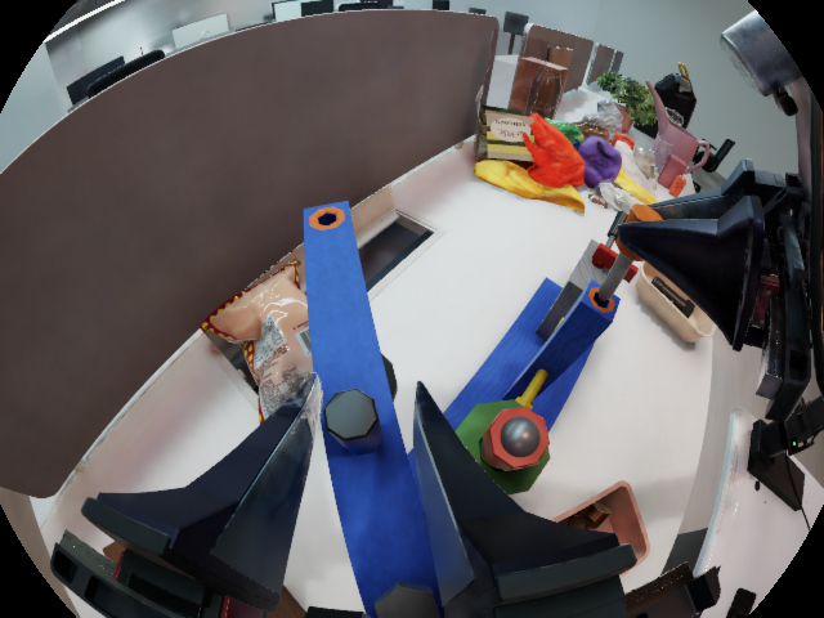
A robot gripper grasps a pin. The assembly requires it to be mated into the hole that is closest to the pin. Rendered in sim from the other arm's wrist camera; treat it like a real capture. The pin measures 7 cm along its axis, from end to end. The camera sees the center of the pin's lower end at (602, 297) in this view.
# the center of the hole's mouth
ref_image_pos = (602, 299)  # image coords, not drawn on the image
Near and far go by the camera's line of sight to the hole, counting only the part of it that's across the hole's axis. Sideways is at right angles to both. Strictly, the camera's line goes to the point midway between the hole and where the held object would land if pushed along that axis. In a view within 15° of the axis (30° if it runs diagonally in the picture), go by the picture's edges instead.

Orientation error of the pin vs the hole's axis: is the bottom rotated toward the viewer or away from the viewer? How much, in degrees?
3 degrees away
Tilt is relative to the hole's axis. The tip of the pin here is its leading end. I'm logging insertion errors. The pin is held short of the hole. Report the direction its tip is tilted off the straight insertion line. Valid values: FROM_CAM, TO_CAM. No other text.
FROM_CAM
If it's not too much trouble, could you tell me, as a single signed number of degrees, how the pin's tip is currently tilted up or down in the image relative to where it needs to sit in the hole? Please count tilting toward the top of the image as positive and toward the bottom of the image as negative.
-4°
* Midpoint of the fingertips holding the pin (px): (627, 228)
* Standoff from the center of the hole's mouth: 2.3 mm
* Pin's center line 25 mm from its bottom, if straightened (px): (620, 272)
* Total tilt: 5 degrees
